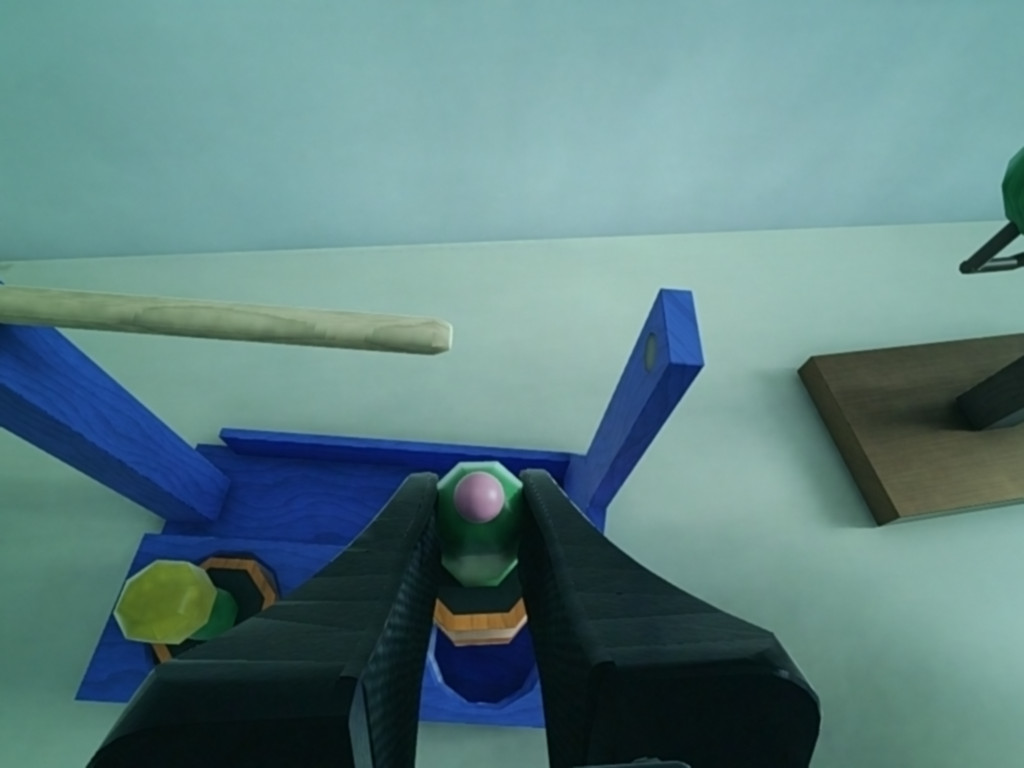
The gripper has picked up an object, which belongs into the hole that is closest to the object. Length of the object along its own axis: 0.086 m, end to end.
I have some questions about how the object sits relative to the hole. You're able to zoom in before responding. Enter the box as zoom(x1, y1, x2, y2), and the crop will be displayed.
zoom(330, 440, 650, 760)
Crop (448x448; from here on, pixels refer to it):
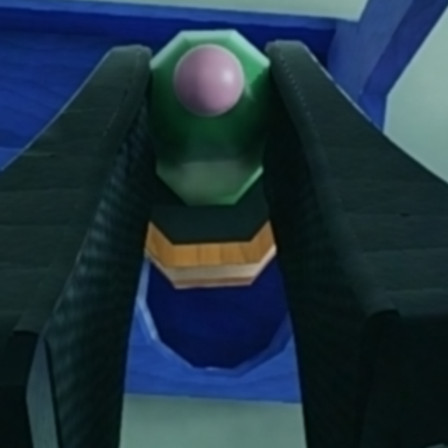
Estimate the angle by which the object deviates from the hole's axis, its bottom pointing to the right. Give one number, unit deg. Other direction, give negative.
+1
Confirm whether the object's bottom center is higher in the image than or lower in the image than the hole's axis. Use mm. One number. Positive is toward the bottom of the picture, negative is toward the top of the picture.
-14.1
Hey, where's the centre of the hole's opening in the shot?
[220, 271]
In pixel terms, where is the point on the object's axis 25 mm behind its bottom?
[210, 168]
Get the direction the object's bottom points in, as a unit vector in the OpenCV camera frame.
[-0.05, 0.52, 0.85]
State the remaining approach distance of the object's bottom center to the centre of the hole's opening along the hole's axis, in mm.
Unclear when looking along the axis: probably 14 to 36 mm. A side view would settle it.
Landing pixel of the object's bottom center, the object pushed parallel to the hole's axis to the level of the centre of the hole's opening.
[210, 214]
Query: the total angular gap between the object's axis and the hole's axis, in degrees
1
